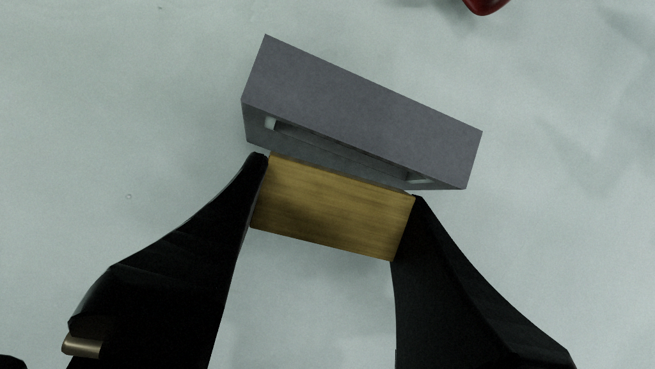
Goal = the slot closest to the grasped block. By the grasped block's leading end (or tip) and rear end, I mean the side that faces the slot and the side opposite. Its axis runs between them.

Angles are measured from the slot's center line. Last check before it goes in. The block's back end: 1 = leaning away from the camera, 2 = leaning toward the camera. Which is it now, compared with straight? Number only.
1
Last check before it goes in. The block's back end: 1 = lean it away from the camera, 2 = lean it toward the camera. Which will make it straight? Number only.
2
